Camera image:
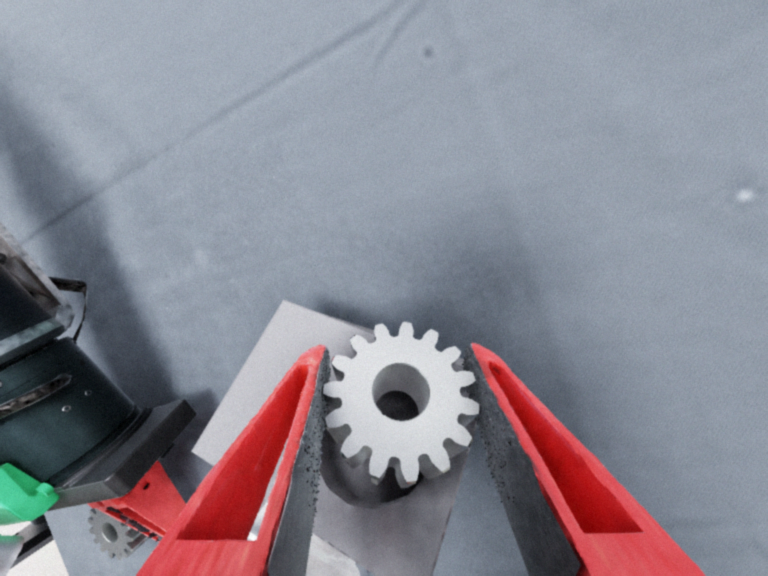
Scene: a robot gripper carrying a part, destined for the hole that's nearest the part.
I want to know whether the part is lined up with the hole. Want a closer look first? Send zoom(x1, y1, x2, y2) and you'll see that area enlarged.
zoom(250, 240, 580, 570)
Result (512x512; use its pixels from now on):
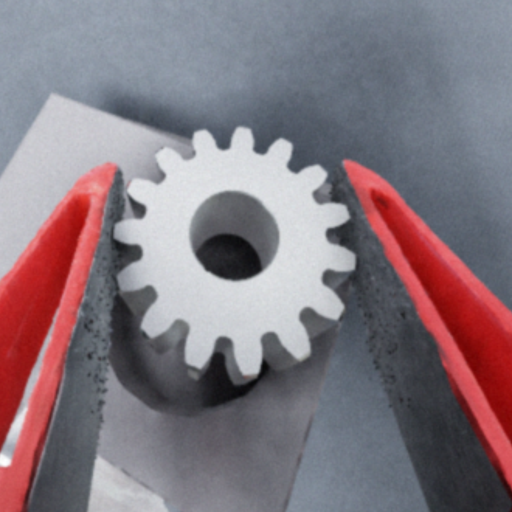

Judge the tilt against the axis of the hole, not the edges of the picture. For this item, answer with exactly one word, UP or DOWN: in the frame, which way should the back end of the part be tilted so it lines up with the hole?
DOWN

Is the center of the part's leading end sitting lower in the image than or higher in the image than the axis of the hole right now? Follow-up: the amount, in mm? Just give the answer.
6.0 mm higher

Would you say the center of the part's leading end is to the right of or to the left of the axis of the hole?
Right

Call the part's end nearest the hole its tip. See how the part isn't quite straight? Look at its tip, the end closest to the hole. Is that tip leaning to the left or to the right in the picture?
Left

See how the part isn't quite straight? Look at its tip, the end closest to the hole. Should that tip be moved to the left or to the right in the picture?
Right

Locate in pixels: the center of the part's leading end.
(226, 269)

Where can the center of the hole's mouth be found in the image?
(188, 302)

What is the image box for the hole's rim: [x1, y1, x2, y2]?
[97, 206, 283, 417]

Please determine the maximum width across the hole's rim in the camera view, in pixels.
211

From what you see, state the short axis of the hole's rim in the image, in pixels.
185

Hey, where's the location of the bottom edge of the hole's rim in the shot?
(186, 417)

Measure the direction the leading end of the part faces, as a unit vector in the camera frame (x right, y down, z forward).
[-0.02, 0.57, 0.82]

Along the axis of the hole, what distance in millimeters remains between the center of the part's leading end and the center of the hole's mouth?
Unclear when looking along the axis: roughly 5 to 18 mm. A side view would settle it.

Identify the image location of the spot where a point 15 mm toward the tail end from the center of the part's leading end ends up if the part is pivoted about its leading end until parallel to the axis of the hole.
(214, 260)

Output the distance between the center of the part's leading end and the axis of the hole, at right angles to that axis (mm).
11.7
